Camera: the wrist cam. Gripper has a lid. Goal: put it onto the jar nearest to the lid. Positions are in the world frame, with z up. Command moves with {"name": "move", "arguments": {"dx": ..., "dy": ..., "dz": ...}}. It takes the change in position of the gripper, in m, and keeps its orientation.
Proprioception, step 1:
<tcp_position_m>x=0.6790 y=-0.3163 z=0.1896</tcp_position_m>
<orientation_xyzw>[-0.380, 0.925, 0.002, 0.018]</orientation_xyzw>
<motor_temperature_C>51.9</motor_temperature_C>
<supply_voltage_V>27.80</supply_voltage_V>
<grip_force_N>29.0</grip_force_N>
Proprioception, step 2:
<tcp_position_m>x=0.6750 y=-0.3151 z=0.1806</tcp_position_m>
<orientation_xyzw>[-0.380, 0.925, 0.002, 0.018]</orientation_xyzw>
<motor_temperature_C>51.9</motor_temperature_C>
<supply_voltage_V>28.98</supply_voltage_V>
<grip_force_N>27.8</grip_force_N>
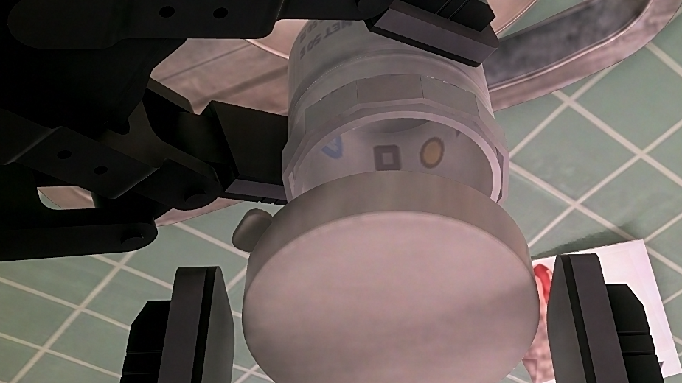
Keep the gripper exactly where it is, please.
{"name": "move", "arguments": {"dx": 0.0000, "dy": 0.0000, "dz": 0.0000}}
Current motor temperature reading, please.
51.9 C
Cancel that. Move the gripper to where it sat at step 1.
{"name": "move", "arguments": {"dx": 0.0040, "dy": -0.0012, "dz": 0.0090}}
